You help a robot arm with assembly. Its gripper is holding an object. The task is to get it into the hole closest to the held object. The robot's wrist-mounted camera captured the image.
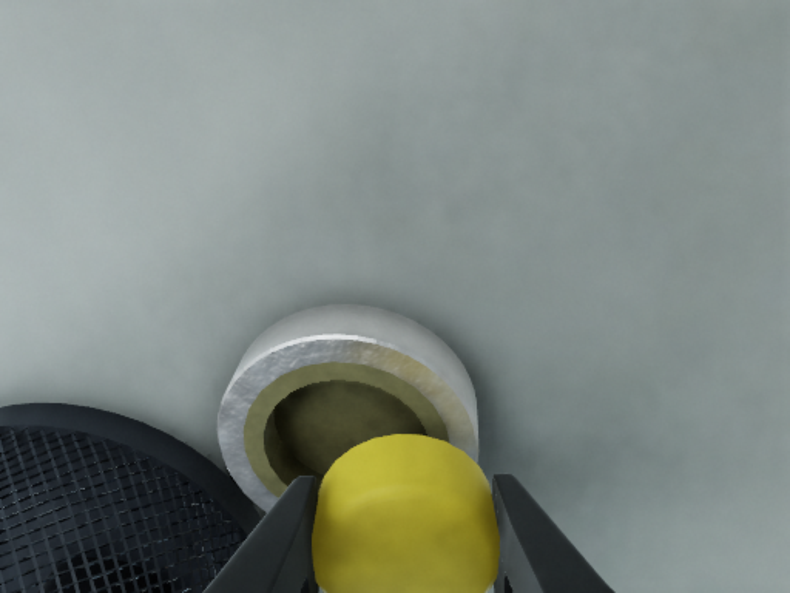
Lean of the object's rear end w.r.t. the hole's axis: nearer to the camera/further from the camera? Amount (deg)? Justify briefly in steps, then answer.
If it were straight, the object would be seen about 46° from end-on
It's seen about 41° from end-on
Its rear end leans 46 - 41 = 5° nearer to the camera, so its leading end points further from the camera
Answer: 5° nearer

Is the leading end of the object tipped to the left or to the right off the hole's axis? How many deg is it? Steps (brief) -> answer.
Leading end at (404, 507)
10 mm back along its center line: (405, 552)
If it were straight, that would be at (400, 556)
The difference has a component of 4.0 px to the right
At about 6.61 px/mm, that's 4.0 / 6.61 = 0.6 mm
Its rear end leans asin(0.6 / 10) = 3° that way, so its leading end points to the left
Answer: 3° left

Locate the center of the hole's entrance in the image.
(346, 449)

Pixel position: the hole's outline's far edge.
(339, 509)

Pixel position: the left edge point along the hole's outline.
(263, 436)

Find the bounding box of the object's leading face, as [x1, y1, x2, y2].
[317, 433, 492, 573]

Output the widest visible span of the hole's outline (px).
168

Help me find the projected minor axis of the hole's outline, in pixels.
129

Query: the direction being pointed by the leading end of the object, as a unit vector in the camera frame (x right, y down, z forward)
[0.00, -0.39, 0.92]

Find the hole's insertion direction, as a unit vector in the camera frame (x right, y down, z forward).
[0.08, -0.47, 0.88]

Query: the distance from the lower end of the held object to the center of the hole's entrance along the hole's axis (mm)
11.4

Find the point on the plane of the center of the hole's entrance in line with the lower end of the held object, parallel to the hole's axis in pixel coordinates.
(408, 460)

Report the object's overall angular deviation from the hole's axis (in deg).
6
